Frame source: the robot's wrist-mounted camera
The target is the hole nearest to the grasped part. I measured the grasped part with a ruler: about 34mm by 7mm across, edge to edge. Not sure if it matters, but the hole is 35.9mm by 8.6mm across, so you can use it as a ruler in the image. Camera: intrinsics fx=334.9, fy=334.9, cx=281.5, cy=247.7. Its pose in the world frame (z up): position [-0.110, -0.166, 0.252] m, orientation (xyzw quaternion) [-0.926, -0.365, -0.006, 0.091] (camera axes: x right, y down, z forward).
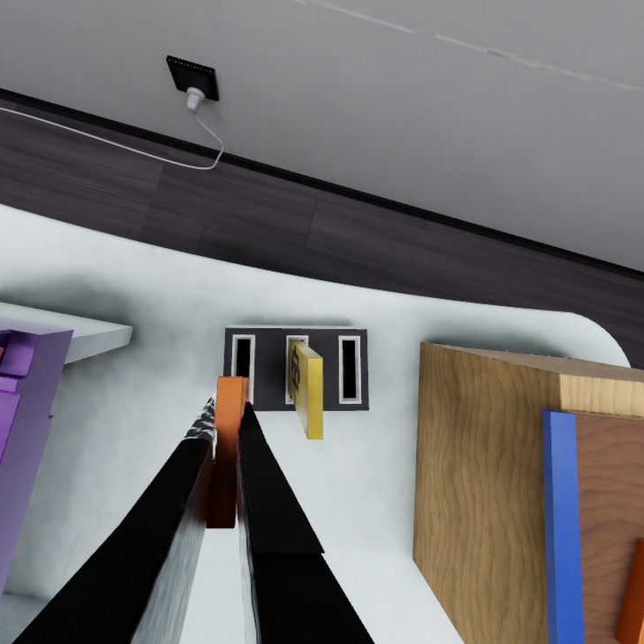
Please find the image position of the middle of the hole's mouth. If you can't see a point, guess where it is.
(242, 368)
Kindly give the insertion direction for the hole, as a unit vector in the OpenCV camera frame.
[-0.08, 0.16, 0.98]
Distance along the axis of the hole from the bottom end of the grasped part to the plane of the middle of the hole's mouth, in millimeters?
Can't tell exactly from nearly end-on: about 33 to 56 mm. A look from the side would help.
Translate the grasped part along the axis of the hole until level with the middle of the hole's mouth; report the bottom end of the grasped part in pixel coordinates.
(244, 393)
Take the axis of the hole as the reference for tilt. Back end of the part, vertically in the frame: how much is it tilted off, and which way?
12°, up
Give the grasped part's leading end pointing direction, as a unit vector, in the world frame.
[0.14, -0.14, -0.98]
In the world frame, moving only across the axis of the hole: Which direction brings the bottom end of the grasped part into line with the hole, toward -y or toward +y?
+y
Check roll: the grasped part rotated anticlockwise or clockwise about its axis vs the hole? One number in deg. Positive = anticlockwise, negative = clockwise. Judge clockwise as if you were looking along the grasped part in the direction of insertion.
-1
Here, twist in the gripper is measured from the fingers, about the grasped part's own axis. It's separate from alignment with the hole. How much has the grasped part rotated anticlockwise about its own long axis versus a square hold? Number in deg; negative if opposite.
-1
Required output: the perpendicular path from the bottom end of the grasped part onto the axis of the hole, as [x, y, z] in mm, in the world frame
[-10.7, 10.2, 0.0]
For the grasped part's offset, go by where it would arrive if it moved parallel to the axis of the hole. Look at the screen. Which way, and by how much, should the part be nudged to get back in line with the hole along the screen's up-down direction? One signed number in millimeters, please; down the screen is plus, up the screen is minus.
-14.8 mm
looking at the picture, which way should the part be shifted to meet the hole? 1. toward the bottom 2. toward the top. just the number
2
